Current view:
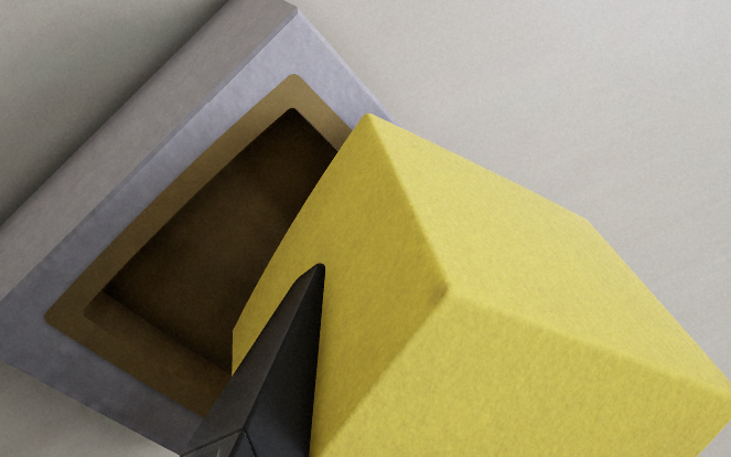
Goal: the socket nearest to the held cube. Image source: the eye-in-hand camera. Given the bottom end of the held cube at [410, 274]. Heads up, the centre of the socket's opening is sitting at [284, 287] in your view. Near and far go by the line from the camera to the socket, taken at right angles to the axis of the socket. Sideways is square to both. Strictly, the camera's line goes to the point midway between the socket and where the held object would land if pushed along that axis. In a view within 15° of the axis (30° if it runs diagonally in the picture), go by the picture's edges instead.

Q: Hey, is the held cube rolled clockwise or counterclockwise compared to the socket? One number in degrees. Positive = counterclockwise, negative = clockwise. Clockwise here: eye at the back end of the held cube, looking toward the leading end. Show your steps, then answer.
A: Across its leading end, its midline runs from [344, 368] to [484, 166]
Matched to the socket, that would run from [309, 350] to [518, 193]
So it's rolled about 21° counterclockwise
Answer: 21
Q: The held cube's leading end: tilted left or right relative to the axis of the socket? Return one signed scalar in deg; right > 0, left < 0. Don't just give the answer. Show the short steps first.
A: Leading end at [410, 274]
30 mm back along its center line: [445, 366]
If it were straight, that would be at [478, 348]
The difference has a component of 37.0 px left
At about 5.22 px/mm, that's 37.0 / 5.22 = 7.1 mm
Its back end leans asin(7.1 / 30) = 14° that way, so its leading end points right
Answer: 14
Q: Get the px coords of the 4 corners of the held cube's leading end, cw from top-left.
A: [360, 104], [590, 218], [447, 401], [225, 331]
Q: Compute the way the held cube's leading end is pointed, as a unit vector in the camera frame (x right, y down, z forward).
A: [-0.18, -0.48, 0.86]
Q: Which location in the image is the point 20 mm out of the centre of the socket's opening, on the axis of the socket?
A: [311, 334]
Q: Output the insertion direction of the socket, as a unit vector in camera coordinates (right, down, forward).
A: [-0.39, -0.37, 0.84]
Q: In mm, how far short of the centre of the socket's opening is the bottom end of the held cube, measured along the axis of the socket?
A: 11.2 mm
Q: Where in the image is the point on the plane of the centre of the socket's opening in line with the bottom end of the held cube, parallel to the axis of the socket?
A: [390, 252]
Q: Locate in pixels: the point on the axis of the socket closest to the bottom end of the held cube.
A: [299, 312]
